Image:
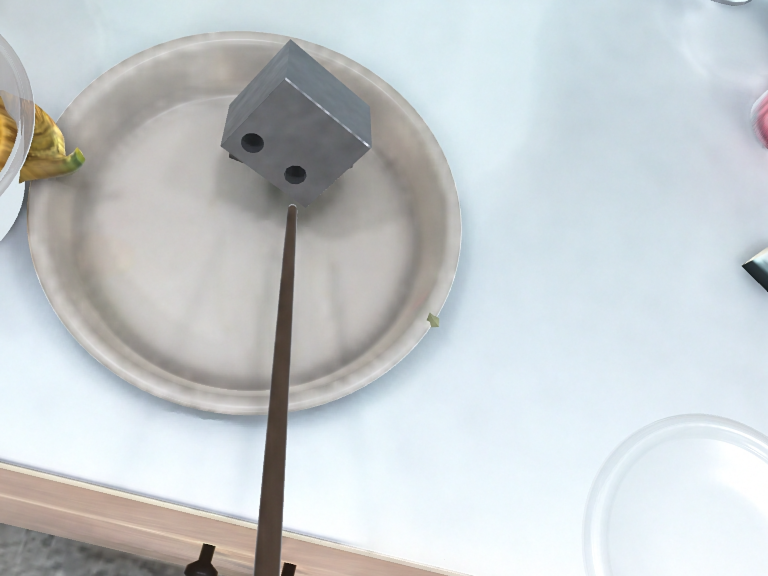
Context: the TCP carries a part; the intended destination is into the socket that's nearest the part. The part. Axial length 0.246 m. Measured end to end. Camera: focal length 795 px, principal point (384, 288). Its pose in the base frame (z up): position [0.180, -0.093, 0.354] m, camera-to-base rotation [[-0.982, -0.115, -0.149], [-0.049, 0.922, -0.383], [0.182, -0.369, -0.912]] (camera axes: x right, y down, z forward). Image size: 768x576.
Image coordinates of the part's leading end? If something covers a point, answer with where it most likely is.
(292, 207)
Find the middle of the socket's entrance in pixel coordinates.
(295, 174)
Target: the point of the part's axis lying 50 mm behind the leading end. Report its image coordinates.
(286, 293)
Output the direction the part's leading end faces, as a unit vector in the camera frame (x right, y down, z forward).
[-0.04, -0.71, 0.71]
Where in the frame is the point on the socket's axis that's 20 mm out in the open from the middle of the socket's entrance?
(292, 202)
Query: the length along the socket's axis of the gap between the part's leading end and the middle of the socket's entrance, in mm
20.7 mm
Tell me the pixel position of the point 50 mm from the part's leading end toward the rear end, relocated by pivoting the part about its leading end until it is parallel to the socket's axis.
(285, 288)
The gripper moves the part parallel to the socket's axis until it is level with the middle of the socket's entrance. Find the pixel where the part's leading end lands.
(294, 178)
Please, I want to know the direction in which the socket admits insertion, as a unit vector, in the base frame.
[0.00, -0.90, -0.44]
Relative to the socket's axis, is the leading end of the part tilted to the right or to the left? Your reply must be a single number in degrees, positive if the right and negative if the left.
-1
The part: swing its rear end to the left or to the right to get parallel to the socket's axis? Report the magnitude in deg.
Left, 1°
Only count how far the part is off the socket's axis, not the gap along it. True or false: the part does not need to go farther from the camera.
True
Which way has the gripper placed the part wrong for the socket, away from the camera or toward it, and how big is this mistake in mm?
Away from the camera, 1.9 mm.
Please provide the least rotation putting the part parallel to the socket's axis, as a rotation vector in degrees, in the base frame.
[3, 0, -1]
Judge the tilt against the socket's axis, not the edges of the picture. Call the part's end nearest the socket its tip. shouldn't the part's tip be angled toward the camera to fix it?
no
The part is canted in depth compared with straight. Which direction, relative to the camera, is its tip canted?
Toward the camera
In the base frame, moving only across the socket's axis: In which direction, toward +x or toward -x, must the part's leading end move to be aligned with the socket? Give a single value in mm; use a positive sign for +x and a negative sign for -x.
0.1
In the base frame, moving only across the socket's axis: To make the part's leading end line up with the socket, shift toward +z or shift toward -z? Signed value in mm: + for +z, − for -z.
1.7
